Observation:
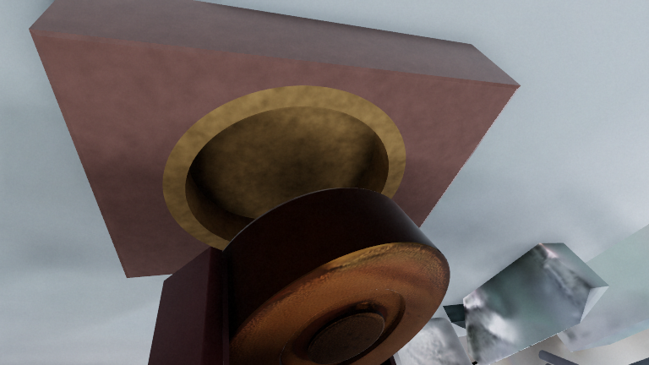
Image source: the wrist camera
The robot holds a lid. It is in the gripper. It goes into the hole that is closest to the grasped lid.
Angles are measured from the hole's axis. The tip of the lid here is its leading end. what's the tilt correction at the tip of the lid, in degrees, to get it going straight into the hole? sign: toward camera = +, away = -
+8°
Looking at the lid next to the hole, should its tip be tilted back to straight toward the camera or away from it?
Its tip should be tilted back toward the camera.
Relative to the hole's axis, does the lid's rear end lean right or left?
right
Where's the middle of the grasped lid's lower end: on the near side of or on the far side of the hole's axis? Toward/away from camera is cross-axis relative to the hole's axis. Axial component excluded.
far side
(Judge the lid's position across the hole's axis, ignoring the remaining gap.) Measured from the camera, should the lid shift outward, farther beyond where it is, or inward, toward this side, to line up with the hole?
Inward
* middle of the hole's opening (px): (293, 191)
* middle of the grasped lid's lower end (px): (312, 268)
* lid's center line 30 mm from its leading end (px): (348, 341)
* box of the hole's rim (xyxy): [185, 106, 388, 247]
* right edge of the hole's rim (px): (388, 170)
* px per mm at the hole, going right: 2.3
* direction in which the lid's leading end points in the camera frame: [-0.40, -0.56, 0.73]
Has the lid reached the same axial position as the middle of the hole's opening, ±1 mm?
no
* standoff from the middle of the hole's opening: 33.1 mm
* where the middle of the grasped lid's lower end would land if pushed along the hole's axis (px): (298, 202)
